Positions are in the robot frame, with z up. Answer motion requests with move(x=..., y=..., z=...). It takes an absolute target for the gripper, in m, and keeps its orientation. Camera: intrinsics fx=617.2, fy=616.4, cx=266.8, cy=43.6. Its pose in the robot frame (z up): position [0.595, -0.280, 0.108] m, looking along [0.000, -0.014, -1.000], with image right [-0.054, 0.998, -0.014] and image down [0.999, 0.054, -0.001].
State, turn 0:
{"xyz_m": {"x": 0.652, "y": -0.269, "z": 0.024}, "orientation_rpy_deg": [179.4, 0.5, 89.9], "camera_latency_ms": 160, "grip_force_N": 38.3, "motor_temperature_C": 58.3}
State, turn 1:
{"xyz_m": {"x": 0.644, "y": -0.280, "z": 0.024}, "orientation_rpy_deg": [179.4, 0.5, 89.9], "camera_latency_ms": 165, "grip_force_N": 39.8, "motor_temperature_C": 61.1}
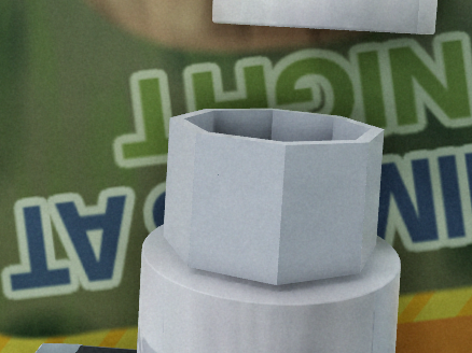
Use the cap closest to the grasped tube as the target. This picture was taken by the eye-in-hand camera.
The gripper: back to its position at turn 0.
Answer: move(x=0.652, y=-0.269, z=0.024)
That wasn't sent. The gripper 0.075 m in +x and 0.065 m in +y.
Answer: move(x=0.719, y=-0.215, z=0.024)
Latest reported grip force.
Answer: 39.8 N
